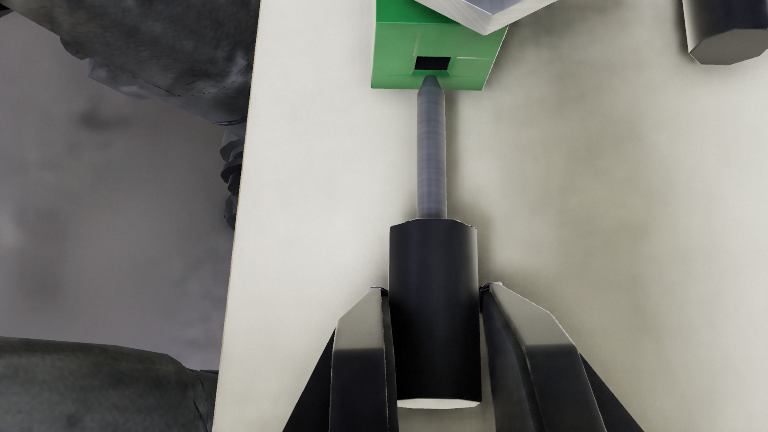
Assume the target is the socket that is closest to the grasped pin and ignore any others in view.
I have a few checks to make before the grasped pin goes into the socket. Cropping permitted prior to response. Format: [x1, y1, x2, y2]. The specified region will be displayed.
[290, 40, 530, 280]
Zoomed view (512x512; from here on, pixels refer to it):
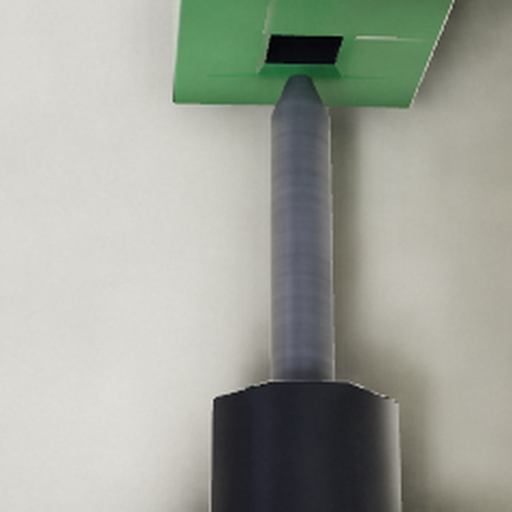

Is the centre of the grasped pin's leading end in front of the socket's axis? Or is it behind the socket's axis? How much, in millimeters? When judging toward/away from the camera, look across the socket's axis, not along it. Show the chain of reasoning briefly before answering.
Leading end at [299, 77], socket at [304, 54]
Gap along the axis ≈ 3.4 mm
Pushed straight in, it lands at [299, 40]
Its miss has a component of 13.9 px toward the viewer
Scale that way ≈ 5.52 px/mm
Offset = 13.9 / 5.52 = 2.5 mm
Answer: 2.5 mm in front

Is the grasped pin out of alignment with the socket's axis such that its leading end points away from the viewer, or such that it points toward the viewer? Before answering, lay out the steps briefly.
Leading end at [299, 77]
30 mm back along its center line: [302, 418]
If it were straight, that would be at [302, 426]
The difference has a component of 6.8 px toward the viewer
At about 3.11 px/mm, that's 6.8 / 3.11 = 2.2 mm
Its rear end leans asin(2.2 / 30) = 4° that way, so its leading end points away from the viewer
Answer: away

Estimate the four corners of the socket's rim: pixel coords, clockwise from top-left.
[270, 35], [343, 37], [336, 71], [265, 70]

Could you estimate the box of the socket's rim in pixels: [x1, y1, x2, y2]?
[265, 35, 343, 71]

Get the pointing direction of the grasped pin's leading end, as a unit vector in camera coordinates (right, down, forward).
[0.01, -0.94, 0.34]
